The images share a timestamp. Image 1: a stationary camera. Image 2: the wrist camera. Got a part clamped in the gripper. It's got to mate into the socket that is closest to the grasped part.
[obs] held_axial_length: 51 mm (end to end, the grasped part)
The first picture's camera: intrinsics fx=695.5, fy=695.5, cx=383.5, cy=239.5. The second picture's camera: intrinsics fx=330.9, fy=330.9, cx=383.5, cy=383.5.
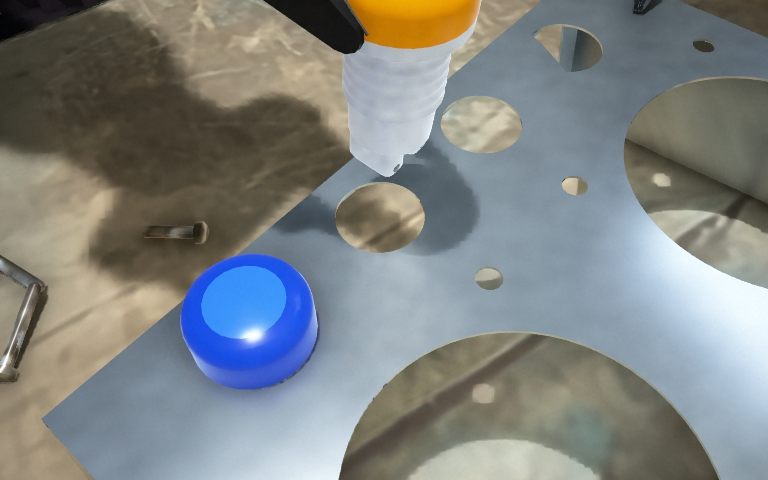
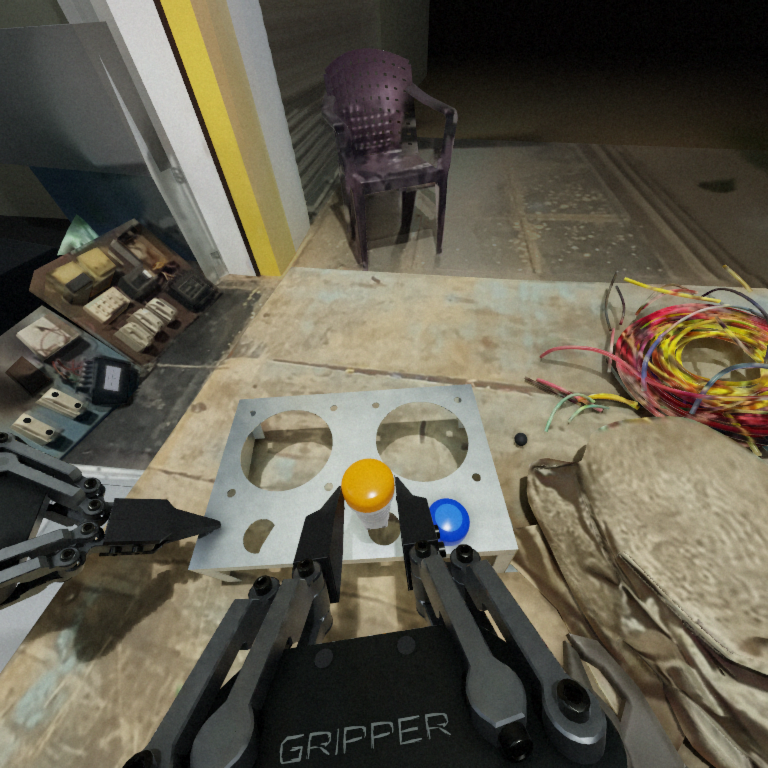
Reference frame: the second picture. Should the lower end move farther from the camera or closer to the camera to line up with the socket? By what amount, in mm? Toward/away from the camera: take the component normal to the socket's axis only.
0.4 mm farther
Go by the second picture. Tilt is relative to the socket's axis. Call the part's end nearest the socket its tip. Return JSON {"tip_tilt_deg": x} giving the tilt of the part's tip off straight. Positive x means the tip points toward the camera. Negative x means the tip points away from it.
{"tip_tilt_deg": 5}
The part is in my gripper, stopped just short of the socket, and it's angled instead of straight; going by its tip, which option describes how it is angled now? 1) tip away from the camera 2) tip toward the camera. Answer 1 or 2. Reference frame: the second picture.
2
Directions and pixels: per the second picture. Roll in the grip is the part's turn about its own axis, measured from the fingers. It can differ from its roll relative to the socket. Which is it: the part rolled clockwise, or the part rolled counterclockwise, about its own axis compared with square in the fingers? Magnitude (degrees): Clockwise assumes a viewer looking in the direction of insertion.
2° clockwise
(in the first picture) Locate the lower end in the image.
(387, 151)
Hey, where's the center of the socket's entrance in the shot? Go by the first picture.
(379, 216)
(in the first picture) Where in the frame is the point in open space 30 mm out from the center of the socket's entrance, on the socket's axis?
(376, 125)
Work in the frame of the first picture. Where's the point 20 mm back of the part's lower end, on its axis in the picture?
(393, 84)
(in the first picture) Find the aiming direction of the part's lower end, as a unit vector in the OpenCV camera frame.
[-0.06, 0.56, 0.83]
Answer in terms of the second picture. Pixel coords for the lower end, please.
(375, 520)
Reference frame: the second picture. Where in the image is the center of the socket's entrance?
(384, 527)
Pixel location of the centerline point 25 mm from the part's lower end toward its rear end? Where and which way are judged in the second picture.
(371, 501)
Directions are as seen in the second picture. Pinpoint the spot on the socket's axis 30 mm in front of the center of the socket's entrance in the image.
(381, 511)
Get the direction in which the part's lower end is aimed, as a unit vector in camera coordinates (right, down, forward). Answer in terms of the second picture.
[0.08, 0.71, 0.70]
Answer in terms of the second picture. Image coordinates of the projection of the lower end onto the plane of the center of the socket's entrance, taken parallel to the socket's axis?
(377, 529)
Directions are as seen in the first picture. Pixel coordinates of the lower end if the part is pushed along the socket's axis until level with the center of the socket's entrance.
(388, 203)
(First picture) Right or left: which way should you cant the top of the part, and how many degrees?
Left, 4 degrees
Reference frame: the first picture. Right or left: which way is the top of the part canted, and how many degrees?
Right, 4 degrees
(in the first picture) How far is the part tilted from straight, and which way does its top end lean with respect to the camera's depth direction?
2 degrees, top end toward the camera
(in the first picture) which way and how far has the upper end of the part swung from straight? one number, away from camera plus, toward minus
-2°
